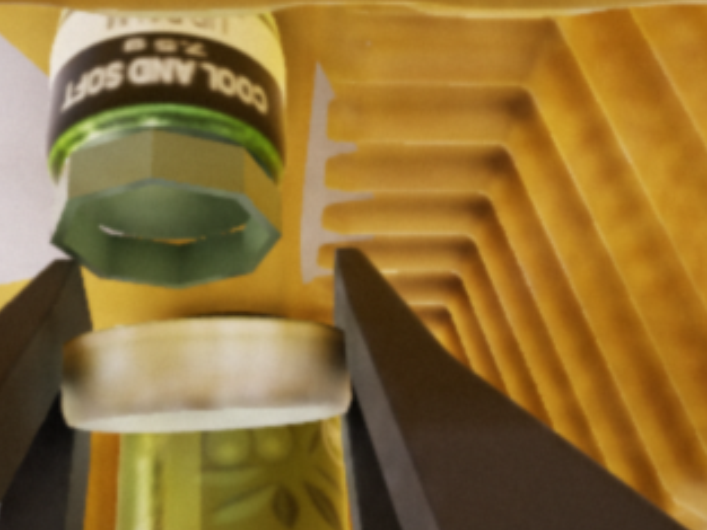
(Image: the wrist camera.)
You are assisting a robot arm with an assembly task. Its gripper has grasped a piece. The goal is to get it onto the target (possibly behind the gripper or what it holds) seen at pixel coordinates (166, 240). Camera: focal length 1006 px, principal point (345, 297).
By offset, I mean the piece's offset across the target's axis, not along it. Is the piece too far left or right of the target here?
right
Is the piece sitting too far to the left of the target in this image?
No
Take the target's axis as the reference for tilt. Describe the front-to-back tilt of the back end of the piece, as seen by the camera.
Leaning away from the camera
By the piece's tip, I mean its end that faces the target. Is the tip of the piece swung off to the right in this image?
No.
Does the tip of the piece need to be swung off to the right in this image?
Yes.
